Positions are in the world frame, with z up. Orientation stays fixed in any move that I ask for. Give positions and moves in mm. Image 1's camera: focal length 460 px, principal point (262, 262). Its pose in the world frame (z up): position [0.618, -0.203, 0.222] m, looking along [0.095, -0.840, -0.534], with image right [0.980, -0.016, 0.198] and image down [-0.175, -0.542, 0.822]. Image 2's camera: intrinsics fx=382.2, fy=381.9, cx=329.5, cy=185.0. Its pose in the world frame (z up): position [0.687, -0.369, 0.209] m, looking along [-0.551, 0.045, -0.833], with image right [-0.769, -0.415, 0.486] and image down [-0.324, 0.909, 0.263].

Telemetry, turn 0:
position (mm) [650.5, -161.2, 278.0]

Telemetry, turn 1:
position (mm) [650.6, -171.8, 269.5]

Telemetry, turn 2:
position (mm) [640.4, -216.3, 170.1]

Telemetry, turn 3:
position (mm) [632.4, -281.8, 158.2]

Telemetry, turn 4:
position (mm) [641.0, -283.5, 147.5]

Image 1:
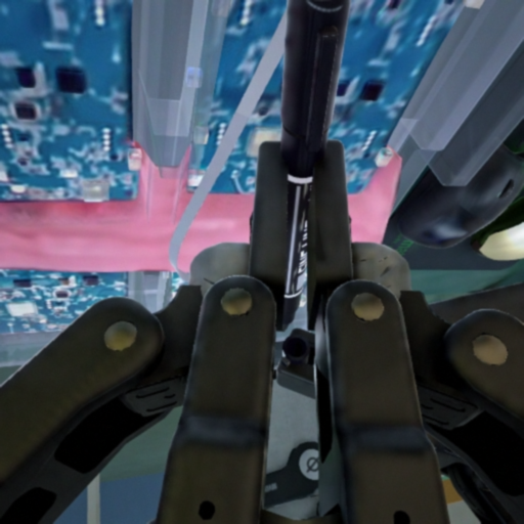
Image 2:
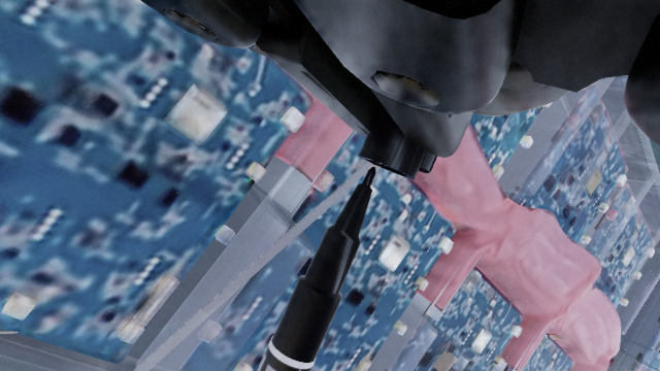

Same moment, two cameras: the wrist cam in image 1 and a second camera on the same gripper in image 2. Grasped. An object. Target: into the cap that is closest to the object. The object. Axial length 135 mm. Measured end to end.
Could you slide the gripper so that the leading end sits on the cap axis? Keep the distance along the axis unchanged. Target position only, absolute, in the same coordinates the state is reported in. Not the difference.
[644.6, -283.8, 155.2]
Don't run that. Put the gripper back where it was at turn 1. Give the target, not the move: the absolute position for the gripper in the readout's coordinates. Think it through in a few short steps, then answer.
Now at [641.0, -283.5, 147.5]
Move by [9.6, 111.7, 122.0]
x: 641.0 + 9.6 = 650.6
y: -283.5 + 111.7 = -171.8
z: 147.5 + 122.0 = 269.5
So: [650.6, -171.8, 269.5]
